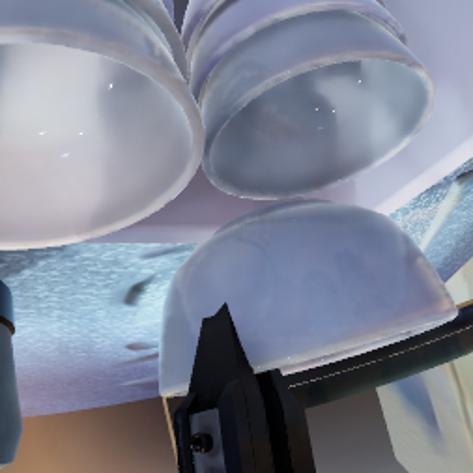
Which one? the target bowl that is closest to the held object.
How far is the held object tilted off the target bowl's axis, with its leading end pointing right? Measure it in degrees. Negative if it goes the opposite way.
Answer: 1

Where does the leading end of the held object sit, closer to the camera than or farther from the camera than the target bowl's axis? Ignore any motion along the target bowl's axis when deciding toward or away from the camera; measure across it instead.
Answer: Closer

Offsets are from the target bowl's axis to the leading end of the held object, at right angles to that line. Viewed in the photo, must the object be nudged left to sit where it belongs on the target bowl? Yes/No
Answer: No

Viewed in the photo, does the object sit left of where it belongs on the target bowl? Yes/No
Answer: Yes

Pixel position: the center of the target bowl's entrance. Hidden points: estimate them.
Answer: (324, 140)

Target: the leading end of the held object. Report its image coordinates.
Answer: (275, 230)

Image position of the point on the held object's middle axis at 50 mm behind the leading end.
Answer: (308, 352)

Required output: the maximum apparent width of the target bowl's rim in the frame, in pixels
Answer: 231 px

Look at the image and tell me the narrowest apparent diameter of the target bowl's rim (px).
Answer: 115 px

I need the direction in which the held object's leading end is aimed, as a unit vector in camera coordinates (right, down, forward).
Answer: [-0.22, -0.88, 0.42]

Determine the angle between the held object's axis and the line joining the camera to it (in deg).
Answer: 71 degrees

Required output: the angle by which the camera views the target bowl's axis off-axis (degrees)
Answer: 61 degrees

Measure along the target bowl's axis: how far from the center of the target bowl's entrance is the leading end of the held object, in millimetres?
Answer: 38.3 mm

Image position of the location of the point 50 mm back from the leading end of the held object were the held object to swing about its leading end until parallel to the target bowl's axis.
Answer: (310, 351)

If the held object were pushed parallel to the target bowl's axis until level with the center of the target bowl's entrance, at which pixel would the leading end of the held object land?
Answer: (252, 151)
